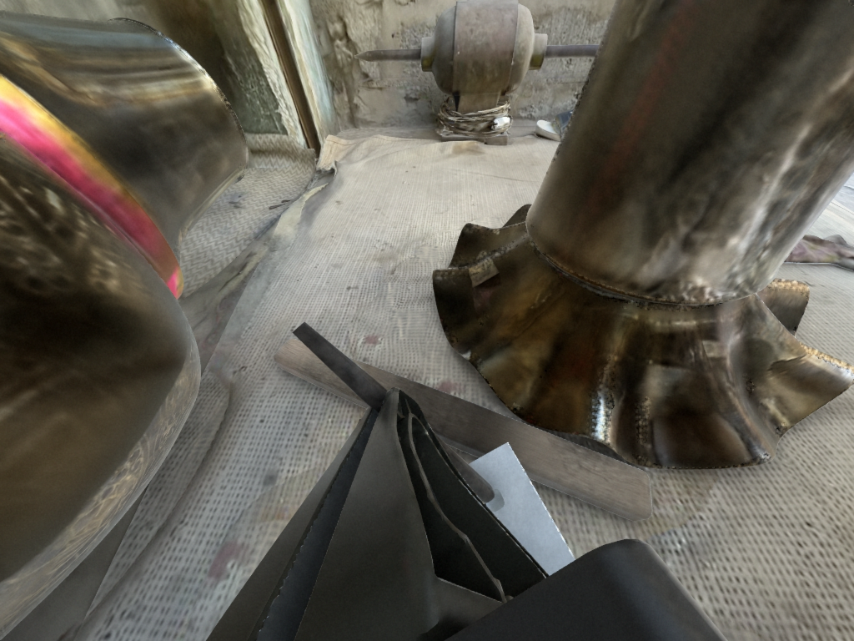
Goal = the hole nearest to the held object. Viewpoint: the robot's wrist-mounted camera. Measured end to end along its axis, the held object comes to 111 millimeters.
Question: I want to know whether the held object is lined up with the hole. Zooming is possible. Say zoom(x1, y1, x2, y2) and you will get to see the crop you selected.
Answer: zoom(430, 430, 530, 530)
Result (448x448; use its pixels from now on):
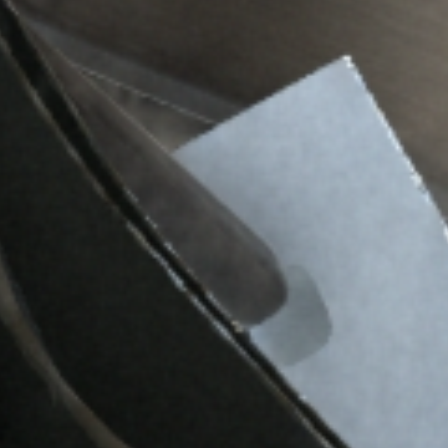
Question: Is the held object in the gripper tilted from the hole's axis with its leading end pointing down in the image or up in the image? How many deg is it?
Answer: Down, 8°
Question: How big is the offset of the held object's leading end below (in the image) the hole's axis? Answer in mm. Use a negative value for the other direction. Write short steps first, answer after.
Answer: Leading end at (259, 290), hole at (285, 315)
Gap along the axis ≈ 3.7 mm
Pushed straight in, it lands at (271, 303)
Its miss has a component of 14.9 px up in the image
Scale that way ≈ 10.98 px/mm
Offset = 14.9 / 10.98 = 1.4 mm
Answer: -1.4
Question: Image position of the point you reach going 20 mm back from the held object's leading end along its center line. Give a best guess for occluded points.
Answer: (148, 192)
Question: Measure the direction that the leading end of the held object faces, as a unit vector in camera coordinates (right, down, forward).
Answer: [0.62, 0.70, 0.35]
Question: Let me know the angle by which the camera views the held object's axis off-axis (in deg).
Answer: 39°
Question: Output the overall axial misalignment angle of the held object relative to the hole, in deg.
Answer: 15°
